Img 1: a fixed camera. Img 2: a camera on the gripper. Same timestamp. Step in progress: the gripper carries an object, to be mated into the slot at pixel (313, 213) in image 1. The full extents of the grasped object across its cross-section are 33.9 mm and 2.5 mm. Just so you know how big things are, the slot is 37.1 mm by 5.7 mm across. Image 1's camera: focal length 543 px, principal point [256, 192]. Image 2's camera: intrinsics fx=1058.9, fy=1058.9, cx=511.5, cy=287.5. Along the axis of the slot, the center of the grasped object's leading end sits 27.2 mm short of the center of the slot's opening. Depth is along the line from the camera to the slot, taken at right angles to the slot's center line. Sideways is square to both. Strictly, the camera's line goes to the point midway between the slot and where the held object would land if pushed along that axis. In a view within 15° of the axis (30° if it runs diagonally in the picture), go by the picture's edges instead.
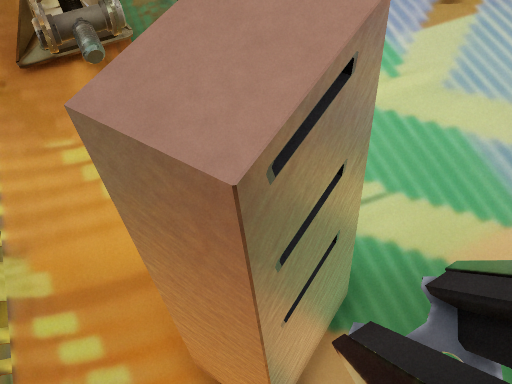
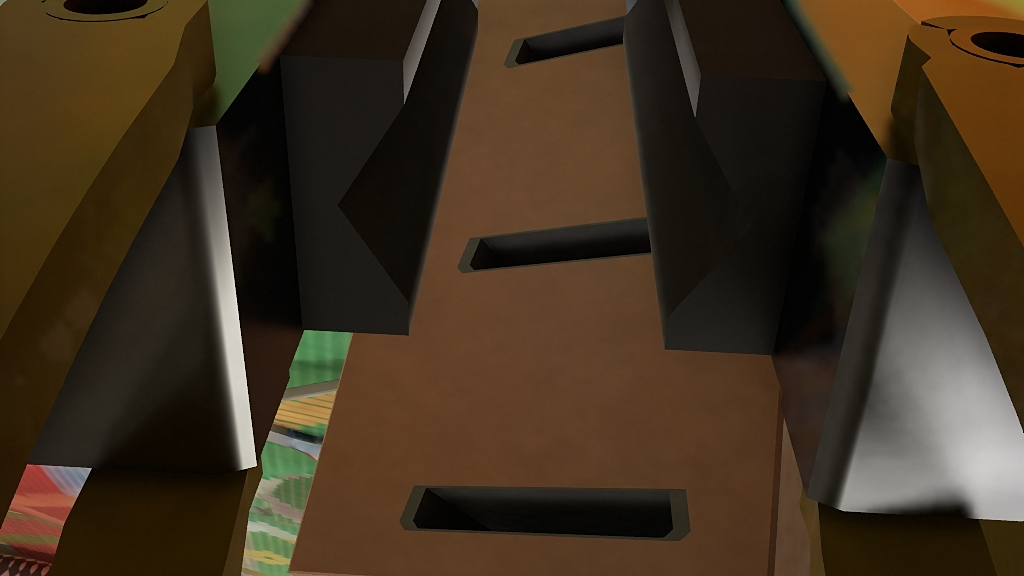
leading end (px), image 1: [388, 299]
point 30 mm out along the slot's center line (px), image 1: [414, 261]
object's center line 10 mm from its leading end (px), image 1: [410, 330]
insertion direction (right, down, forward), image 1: [-0.84, -0.40, 0.36]
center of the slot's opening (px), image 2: [581, 242]
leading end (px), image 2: [551, 21]
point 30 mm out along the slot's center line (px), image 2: [481, 117]
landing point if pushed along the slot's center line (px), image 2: [630, 143]
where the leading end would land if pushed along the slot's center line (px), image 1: [304, 256]
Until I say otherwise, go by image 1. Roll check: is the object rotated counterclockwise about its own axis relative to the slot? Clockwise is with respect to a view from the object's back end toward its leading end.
yes
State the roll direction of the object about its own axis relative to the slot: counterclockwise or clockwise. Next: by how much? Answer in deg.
counterclockwise, 10°
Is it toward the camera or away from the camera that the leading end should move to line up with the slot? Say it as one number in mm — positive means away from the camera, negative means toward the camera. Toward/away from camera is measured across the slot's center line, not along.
-12.2
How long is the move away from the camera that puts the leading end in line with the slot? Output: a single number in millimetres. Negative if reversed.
-12.2
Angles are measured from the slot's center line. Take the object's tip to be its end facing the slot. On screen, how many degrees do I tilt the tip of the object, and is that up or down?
29°, down
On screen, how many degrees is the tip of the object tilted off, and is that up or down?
29°, up
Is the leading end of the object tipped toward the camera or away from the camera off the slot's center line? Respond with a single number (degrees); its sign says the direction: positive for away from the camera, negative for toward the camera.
0
